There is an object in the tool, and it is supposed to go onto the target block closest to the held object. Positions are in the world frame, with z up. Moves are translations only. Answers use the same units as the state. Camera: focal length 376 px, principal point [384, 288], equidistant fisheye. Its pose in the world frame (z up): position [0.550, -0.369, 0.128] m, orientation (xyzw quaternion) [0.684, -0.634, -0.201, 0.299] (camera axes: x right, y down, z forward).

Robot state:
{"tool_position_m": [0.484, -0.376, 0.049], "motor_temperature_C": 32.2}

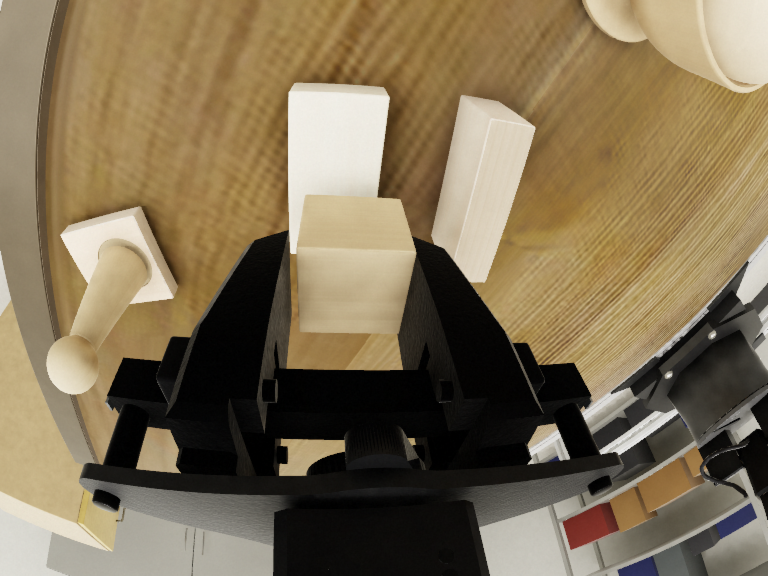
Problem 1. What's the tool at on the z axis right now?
0.049
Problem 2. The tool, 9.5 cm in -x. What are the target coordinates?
[0.389, -0.376, 0.049]
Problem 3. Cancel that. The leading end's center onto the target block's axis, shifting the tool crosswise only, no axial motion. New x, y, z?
[0.495, -0.370, 0.049]
